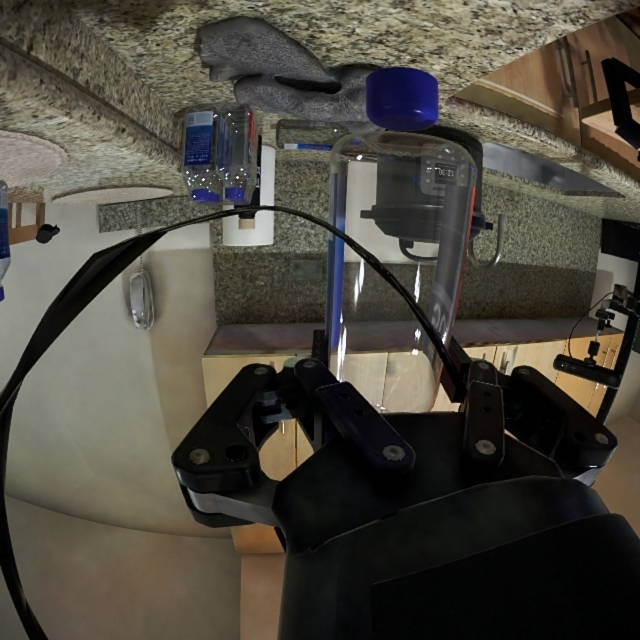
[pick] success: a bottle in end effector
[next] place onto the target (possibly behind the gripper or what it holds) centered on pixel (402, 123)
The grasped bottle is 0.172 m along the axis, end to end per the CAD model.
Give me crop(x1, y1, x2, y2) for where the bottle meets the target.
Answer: crop(270, 60, 560, 350)
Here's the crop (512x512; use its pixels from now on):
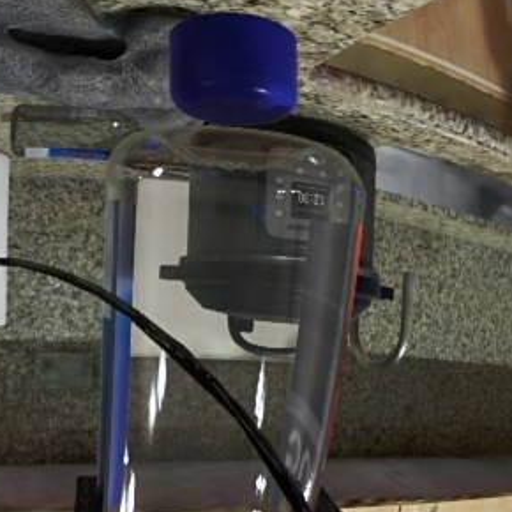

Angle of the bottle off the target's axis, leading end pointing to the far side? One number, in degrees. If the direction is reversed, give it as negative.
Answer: -7.8

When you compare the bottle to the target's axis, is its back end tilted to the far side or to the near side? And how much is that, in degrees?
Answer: 7.8° to the far side

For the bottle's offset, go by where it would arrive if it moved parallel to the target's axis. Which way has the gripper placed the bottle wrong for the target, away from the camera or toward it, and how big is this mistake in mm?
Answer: Away from the camera, 8.4 mm.

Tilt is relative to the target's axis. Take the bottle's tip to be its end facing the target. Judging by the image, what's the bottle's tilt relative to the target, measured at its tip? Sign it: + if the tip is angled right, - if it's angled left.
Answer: 1.8°

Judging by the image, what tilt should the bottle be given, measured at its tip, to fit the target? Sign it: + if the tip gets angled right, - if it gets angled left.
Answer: -1.8°

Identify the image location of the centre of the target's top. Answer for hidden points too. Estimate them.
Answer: (233, 111)

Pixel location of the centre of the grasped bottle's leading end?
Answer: (233, 140)

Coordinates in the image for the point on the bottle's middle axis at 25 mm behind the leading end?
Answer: (228, 235)

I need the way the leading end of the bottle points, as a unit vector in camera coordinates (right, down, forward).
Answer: [0.02, -0.90, -0.43]

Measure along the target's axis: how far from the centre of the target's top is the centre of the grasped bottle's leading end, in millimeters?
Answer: 5.2 mm

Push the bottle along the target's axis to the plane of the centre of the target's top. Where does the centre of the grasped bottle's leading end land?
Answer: (233, 121)

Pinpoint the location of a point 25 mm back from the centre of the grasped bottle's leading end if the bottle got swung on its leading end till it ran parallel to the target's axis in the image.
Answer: (231, 235)
